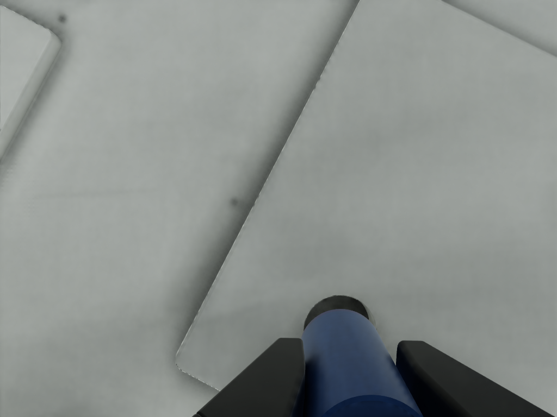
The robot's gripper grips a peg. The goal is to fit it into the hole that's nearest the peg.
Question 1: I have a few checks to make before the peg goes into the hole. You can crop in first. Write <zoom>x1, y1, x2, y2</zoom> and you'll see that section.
<zoom>240, 237, 420, 417</zoom>
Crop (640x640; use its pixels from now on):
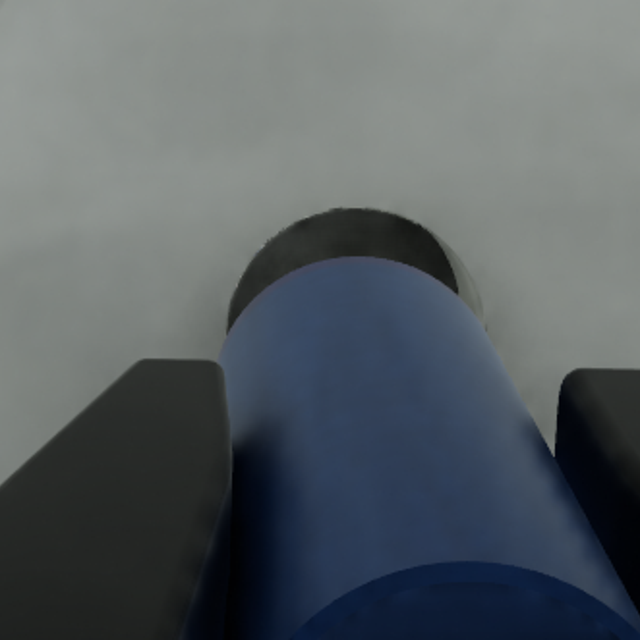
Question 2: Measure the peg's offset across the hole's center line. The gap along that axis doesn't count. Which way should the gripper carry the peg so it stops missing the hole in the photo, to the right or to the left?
It should carry it to the right.
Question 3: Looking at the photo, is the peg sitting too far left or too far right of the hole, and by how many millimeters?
Too far left, 2 mm
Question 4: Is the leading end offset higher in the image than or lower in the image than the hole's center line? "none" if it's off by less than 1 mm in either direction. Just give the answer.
none
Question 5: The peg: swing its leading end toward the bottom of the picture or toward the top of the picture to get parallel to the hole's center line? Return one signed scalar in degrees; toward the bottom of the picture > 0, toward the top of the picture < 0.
+6.3
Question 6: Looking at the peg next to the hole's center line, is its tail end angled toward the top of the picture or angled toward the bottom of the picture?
down
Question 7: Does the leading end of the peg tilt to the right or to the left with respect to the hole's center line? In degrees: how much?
left, 0.9°
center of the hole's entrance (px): (356, 338)
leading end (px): (356, 396)
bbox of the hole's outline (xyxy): [226, 208, 485, 468]
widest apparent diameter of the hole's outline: 261 px
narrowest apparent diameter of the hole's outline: 257 px
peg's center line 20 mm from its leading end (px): (393, 512)
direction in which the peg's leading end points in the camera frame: [0.01, -0.06, 1.00]
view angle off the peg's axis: 16.2°
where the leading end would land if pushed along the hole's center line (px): (331, 340)
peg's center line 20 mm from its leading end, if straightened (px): (387, 465)
